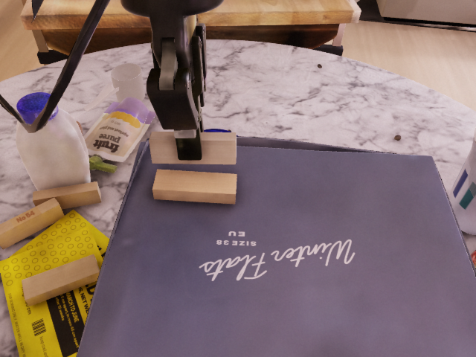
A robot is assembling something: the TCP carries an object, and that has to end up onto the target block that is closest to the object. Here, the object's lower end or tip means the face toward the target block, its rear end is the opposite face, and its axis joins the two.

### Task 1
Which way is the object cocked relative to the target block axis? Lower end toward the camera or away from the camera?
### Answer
toward
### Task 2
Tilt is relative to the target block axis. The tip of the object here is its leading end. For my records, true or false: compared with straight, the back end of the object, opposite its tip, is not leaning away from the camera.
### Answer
False
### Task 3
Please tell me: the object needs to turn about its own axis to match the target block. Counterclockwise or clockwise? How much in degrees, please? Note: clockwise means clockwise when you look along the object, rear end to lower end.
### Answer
1° clockwise
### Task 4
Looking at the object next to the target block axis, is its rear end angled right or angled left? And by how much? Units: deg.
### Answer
1° left
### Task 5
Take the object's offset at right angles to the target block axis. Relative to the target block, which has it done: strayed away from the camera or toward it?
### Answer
away
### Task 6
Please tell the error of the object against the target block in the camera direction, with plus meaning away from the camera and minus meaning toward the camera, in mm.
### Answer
+12 mm
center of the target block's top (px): (195, 181)
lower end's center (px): (194, 159)
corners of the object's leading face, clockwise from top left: (155, 154), (236, 155), (235, 164), (152, 163)
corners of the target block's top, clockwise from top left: (156, 168), (237, 173), (235, 194), (151, 189)
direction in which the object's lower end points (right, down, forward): [0.00, 0.80, 0.60]
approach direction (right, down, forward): [-0.04, 0.67, 0.74]
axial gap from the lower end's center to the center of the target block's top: 16 mm
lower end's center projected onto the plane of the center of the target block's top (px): (195, 171)
